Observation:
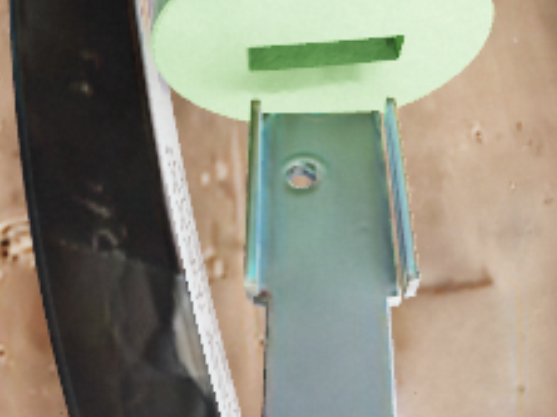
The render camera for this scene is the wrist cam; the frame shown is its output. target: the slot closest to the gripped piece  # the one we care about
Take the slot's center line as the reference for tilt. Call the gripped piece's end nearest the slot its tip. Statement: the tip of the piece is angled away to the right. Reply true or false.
true
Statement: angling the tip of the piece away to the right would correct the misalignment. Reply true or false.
false
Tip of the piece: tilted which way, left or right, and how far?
3° to the right
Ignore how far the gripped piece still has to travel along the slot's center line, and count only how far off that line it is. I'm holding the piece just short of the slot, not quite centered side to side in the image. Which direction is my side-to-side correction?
Rightward.
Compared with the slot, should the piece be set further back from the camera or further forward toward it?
Further forward
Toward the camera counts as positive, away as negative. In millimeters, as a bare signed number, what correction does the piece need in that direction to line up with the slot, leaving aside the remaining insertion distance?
11.6
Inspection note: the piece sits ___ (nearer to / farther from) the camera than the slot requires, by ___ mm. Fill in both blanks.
Farther from, 11.6 mm
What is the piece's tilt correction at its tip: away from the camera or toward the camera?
The tip needs 14° toward the camera.
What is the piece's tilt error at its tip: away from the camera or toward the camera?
The tip is off by 14° away from the camera.
